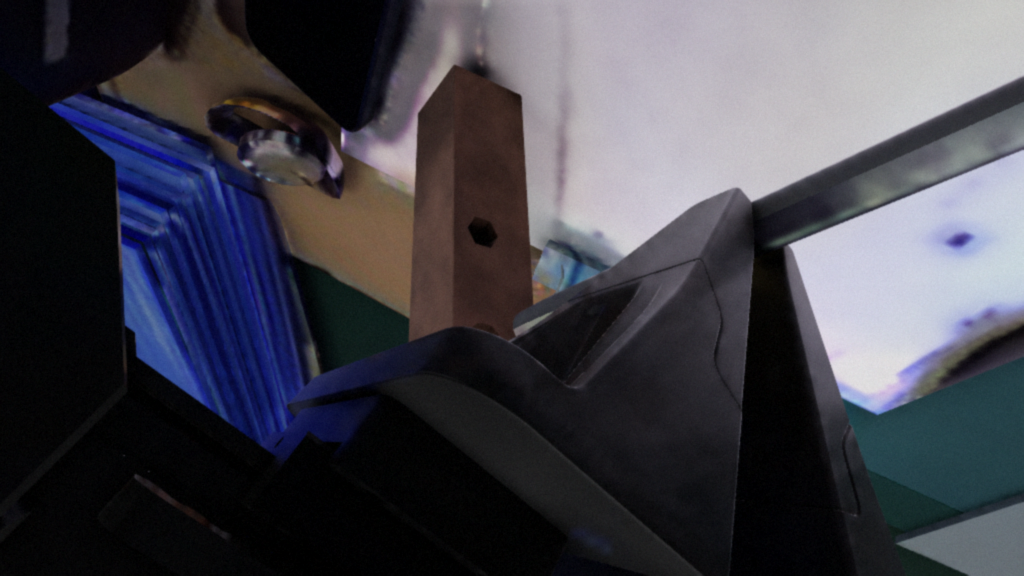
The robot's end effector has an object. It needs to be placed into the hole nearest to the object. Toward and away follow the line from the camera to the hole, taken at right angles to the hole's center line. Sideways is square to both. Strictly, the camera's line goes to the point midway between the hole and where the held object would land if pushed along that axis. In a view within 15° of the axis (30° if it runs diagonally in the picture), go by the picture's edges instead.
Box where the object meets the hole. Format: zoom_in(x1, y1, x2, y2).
zoom_in(460, 280, 570, 390)
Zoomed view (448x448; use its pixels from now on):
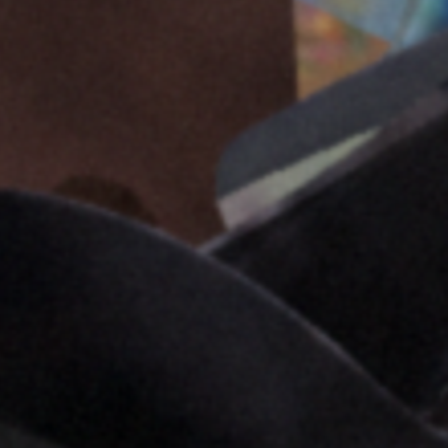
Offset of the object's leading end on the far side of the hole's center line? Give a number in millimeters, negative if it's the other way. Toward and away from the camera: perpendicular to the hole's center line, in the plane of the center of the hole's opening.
0
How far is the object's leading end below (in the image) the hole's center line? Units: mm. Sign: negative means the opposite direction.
+2
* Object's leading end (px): (263, 202)
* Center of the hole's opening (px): (101, 251)
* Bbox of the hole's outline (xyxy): [32, 175, 167, 329]
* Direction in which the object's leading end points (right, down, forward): [-0.58, 0.31, 0.75]
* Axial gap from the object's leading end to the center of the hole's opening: 18 mm
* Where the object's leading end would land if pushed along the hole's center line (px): (122, 279)
